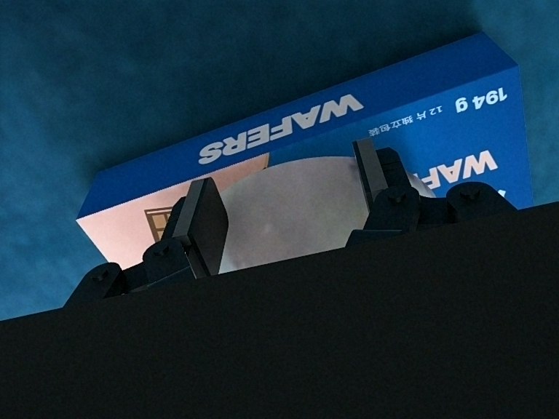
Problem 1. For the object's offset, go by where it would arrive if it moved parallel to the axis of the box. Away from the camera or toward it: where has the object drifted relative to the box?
Toward it

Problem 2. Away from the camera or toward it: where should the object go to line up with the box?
Away from it

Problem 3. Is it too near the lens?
Yes

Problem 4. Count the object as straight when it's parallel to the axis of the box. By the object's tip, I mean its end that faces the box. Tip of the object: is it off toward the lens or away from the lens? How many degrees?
Toward the lens, 15.6°

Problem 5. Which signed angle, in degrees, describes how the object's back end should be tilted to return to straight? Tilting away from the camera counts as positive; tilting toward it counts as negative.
-15.6°

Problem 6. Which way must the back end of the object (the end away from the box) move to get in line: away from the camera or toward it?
Toward it
